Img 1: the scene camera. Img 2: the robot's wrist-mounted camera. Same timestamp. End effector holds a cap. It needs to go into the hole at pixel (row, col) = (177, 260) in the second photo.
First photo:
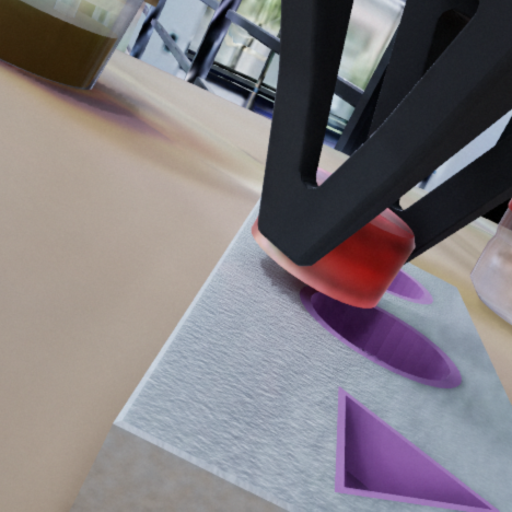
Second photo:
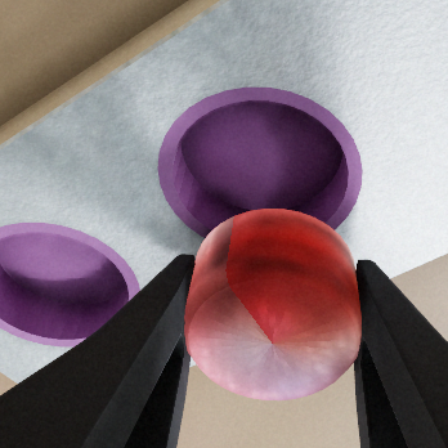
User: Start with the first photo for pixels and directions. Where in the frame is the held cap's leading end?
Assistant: [315, 263]

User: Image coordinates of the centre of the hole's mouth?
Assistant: [380, 333]

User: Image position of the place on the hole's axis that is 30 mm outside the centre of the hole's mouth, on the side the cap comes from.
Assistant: [451, 211]

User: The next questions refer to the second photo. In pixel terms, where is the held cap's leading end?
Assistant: [275, 275]

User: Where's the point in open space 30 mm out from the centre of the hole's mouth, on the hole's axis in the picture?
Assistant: [253, 303]

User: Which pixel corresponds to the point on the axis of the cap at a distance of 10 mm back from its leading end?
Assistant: [274, 312]

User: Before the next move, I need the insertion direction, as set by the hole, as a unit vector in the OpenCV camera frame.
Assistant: [0.00, -0.52, 0.85]

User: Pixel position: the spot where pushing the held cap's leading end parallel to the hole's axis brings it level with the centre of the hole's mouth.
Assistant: [275, 258]

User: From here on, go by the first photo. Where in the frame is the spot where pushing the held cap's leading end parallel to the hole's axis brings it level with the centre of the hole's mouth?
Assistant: [305, 282]

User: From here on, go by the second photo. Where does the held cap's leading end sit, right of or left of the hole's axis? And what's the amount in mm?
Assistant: 4 mm right

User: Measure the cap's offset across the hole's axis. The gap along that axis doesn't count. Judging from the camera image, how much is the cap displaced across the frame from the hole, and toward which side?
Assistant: 4 mm toward the right

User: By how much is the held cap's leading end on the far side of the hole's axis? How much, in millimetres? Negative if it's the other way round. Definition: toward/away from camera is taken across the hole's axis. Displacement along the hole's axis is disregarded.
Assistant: +20

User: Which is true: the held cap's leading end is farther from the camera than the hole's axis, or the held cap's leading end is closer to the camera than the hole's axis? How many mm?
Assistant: 20 mm farther

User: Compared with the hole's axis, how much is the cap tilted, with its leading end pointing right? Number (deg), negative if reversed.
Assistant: +0.4

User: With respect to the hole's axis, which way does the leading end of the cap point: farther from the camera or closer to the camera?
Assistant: farther

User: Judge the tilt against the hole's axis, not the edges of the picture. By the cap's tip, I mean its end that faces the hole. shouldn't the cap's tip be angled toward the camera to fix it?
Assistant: yes

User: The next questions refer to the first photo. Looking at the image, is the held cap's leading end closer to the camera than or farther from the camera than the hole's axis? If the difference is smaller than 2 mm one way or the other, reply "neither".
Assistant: farther

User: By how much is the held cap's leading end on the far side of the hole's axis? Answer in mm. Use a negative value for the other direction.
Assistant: +6
